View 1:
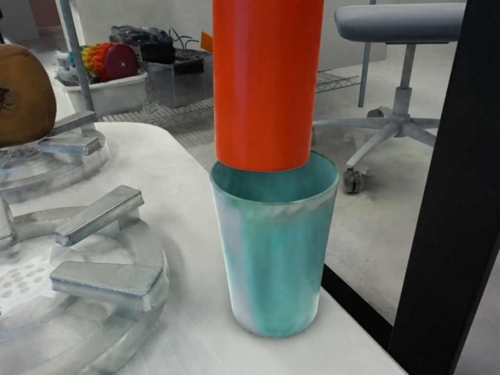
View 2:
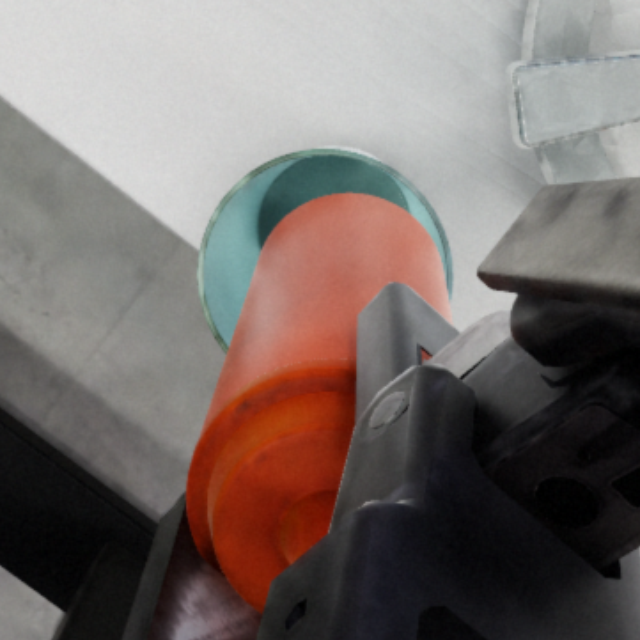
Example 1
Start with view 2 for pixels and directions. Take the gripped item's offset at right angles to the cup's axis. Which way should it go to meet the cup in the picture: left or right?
Left
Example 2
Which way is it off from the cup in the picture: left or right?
Right
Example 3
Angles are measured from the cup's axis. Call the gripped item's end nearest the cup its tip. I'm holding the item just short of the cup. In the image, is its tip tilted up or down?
Up
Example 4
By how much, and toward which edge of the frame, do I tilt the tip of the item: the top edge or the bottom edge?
7° toward the bottom edge
